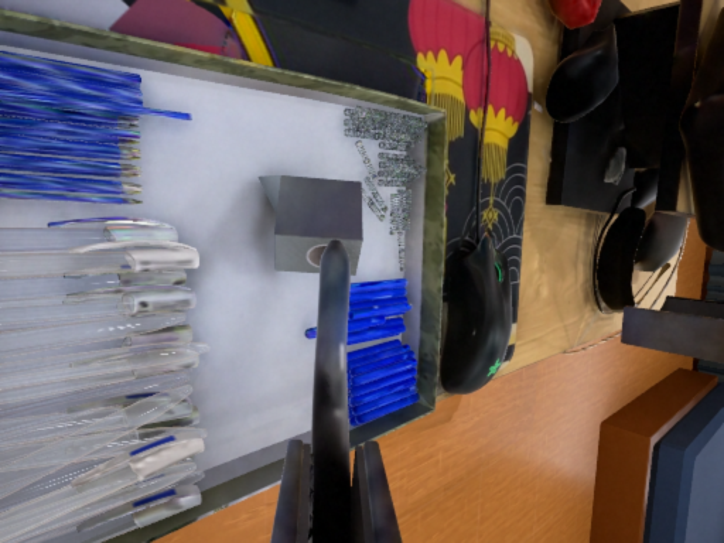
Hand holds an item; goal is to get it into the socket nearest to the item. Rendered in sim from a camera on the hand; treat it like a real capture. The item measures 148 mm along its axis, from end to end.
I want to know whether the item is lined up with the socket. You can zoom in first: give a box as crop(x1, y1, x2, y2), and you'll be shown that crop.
crop(220, 130, 450, 360)
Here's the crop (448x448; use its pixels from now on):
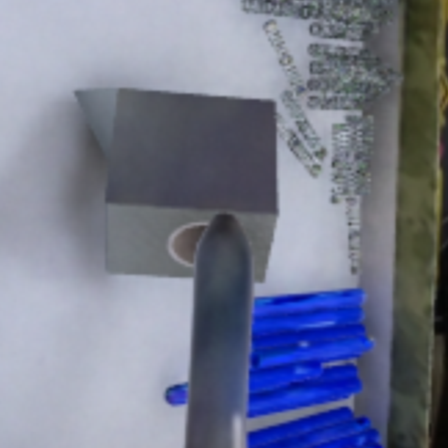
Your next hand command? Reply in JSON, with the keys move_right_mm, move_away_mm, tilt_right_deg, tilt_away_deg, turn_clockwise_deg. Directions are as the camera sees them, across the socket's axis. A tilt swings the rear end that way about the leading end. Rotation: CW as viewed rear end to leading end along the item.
{"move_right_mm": -4.7, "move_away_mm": 21.2, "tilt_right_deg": 0, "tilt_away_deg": 6, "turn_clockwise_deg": 0}
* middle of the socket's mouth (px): [204, 245]
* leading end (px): [224, 221]
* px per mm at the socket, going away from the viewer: 2.5
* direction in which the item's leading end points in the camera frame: [-0.02, -0.74, 0.67]
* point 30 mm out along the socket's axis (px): [200, 348]
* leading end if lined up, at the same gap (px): [203, 276]
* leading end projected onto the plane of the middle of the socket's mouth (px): [225, 190]
